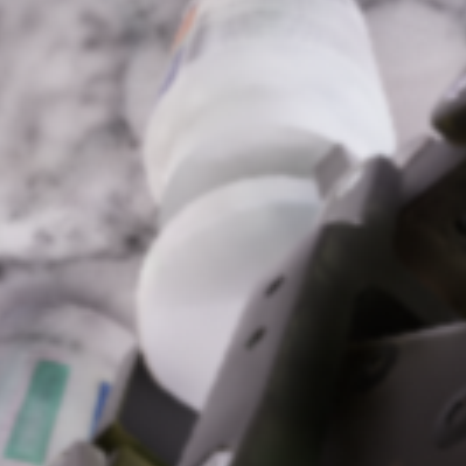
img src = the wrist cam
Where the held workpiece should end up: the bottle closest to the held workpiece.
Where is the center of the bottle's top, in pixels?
[270, 224]

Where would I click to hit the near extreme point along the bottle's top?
[270, 123]

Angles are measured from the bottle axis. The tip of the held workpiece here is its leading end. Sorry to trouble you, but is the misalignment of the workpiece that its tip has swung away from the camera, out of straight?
Yes

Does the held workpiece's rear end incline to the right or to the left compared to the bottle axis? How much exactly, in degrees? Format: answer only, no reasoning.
8 degrees right

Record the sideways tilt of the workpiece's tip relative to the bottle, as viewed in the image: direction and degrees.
Left, 8°

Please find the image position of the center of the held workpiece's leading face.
[270, 296]

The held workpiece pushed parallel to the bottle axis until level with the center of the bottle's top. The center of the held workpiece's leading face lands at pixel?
[270, 264]

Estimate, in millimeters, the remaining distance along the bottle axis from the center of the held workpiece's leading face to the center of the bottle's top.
10.3 mm

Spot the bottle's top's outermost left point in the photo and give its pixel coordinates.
[158, 223]

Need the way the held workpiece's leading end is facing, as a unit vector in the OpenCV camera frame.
[-0.19, -0.24, 0.95]

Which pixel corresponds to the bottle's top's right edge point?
[382, 224]

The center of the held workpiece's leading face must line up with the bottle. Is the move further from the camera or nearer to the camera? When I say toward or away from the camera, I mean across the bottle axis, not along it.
nearer
